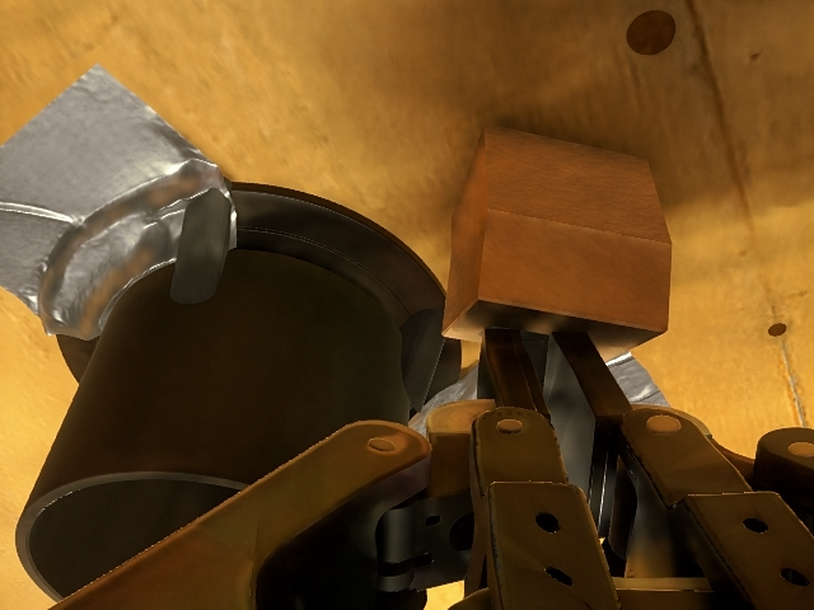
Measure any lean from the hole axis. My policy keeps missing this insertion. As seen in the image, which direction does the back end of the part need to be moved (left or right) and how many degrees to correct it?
Left, 6 degrees

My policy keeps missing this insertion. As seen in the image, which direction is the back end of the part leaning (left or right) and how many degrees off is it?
Right, 6 degrees
